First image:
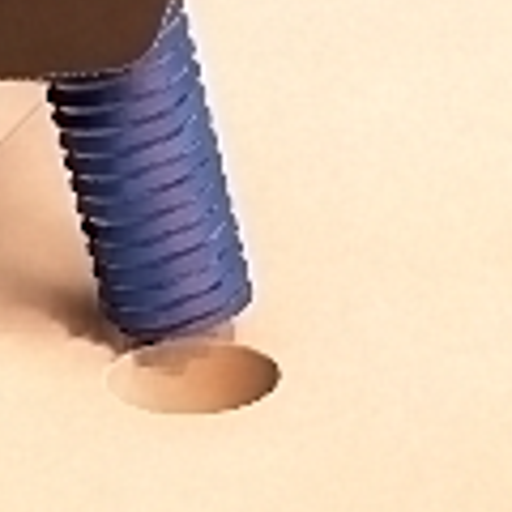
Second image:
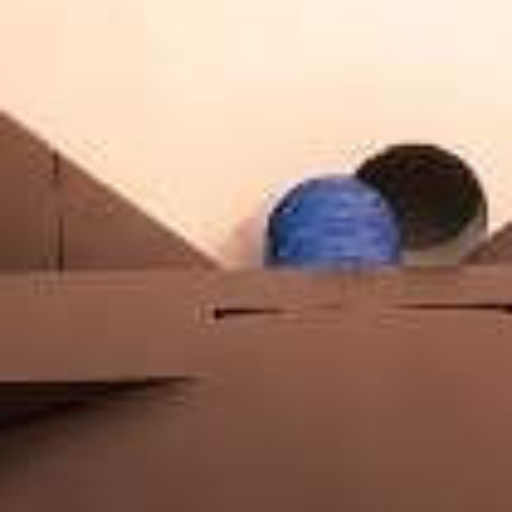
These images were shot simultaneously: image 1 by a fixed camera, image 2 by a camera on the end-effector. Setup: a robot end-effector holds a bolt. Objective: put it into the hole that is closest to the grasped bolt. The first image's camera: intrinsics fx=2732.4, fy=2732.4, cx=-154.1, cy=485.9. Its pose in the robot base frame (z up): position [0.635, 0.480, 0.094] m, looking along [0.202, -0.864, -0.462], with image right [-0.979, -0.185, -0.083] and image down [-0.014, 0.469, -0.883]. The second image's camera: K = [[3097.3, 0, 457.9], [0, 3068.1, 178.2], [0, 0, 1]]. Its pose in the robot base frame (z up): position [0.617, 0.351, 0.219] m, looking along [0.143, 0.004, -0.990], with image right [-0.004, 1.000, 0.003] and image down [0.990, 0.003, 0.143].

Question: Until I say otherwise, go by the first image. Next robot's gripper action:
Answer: Tilt the bolt's rear end 11° right and 3° away from the camera, pivoting on its leading end. Shift the bolt 0.6 mm right and 5.0 mm towards the camera. Then slide it straight in.
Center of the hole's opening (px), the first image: (192, 374)
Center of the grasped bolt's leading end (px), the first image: (179, 305)
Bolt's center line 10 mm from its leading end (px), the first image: (137, 139)
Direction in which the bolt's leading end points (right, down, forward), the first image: [0.28, 0.84, 0.47]
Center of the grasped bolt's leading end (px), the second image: (331, 237)
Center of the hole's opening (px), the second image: (413, 216)
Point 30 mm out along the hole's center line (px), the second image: (407, 305)
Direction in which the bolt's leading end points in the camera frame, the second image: [-0.06, -0.33, 0.94]
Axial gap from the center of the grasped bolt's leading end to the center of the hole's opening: 1.8 mm
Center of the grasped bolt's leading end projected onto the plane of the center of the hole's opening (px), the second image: (333, 232)
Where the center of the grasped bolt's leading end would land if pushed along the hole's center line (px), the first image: (180, 335)
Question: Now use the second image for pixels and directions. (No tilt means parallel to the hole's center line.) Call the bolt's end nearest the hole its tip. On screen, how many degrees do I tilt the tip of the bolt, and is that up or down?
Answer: 11°, down
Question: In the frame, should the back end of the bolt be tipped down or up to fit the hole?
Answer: up
